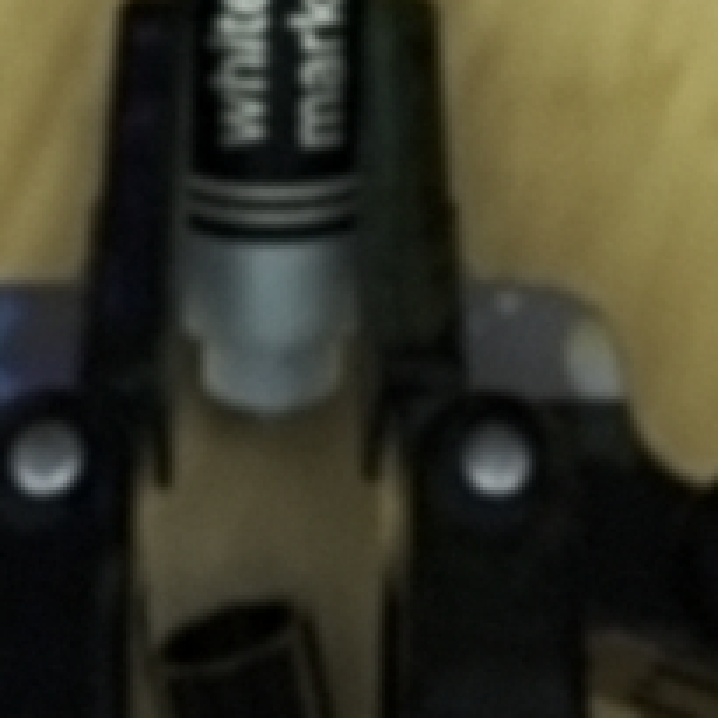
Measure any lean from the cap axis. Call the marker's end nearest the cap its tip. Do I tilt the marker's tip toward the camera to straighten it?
Yes.
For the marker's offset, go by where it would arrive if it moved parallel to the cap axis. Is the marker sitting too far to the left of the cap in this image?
No
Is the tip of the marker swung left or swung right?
It's swung left.
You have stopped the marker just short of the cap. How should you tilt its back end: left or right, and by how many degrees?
Left, 13°
